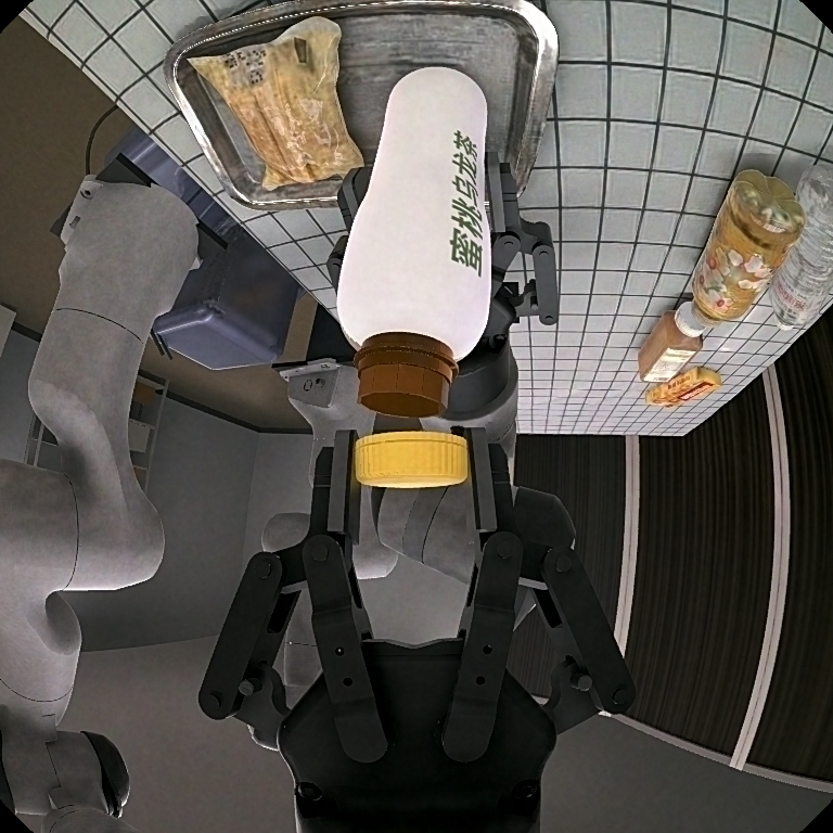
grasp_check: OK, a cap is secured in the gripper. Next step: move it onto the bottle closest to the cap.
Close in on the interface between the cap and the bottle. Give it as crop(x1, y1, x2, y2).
crop(330, 310, 530, 510)
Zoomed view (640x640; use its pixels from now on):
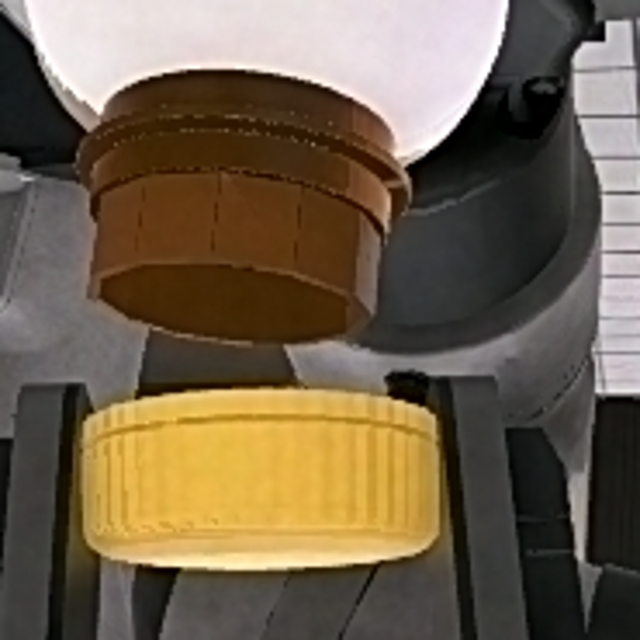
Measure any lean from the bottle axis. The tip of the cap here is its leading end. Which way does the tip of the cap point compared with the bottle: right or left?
Left
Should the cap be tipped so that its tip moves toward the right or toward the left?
Its tip should move toward the right.
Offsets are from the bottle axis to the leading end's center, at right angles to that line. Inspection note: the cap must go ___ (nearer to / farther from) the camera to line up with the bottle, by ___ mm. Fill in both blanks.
Farther from, 4.0 mm
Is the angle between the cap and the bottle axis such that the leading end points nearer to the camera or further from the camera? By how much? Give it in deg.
Further, 1°
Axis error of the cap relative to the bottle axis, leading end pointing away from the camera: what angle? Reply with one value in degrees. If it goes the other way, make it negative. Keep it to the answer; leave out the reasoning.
1
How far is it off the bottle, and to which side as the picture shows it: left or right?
5.1 mm to the right
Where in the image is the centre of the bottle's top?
(228, 307)
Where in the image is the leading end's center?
(260, 428)
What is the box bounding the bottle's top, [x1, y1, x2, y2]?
[86, 259, 373, 345]
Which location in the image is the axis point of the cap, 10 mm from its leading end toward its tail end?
(261, 518)
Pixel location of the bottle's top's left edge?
(84, 292)
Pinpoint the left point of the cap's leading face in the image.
(81, 429)
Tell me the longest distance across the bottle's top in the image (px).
288 px
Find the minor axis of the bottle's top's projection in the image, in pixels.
80 px
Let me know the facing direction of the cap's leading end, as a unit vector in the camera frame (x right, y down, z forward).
[-0.02, -0.96, 0.27]
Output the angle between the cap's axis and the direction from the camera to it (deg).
78°
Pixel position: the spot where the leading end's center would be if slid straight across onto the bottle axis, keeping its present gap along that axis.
(214, 430)
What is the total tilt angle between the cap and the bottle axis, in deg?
6°
